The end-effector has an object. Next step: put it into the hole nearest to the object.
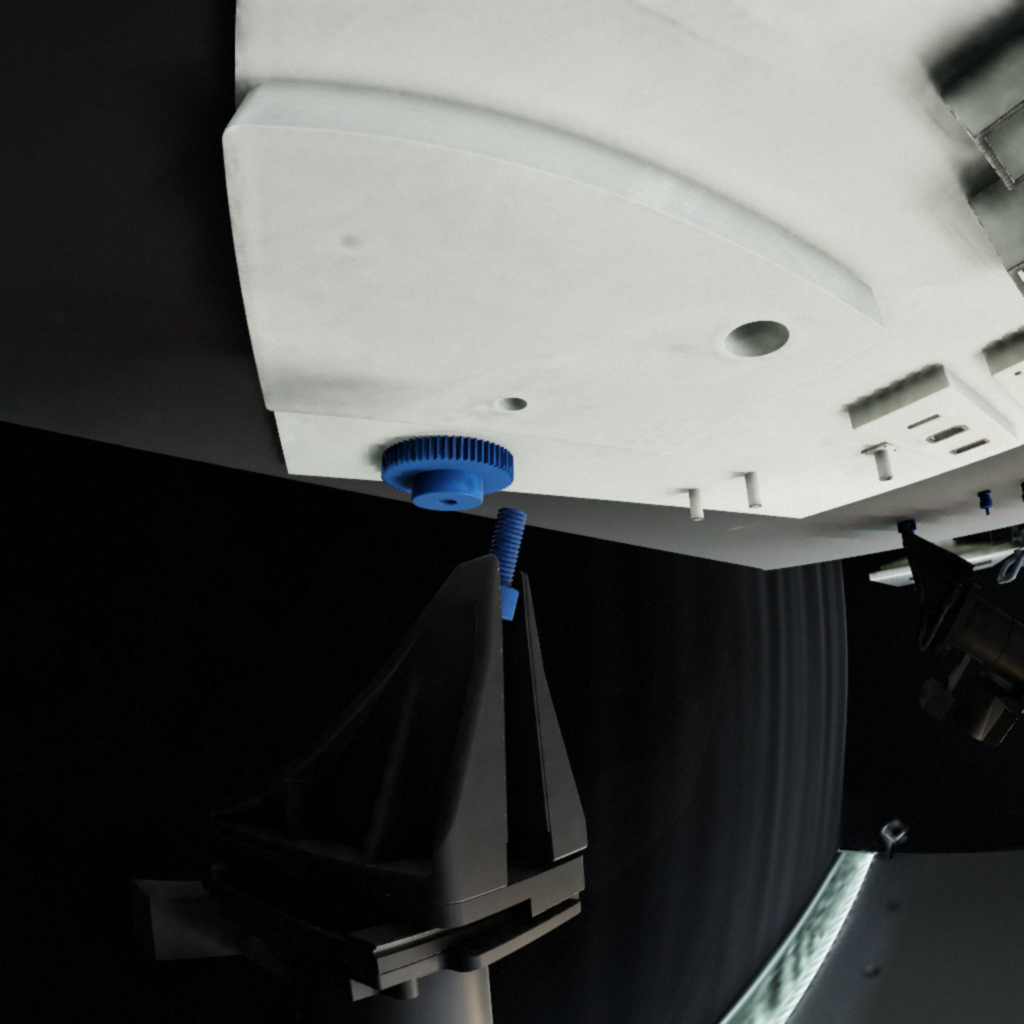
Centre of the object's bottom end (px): (513, 512)
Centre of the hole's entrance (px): (511, 404)
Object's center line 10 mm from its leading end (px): (504, 547)
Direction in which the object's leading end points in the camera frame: [0.23, -0.95, 0.23]
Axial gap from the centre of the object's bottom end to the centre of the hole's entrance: 34.6 mm
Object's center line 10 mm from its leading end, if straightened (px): (513, 548)
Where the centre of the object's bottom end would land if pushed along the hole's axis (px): (511, 397)
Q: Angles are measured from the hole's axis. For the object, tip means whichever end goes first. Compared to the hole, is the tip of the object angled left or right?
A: Right.
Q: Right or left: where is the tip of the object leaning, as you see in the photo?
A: right
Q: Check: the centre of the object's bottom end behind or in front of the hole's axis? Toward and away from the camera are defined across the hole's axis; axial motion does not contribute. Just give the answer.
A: In front
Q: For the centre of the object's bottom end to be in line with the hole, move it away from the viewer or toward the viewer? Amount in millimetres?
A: 4.9 mm away
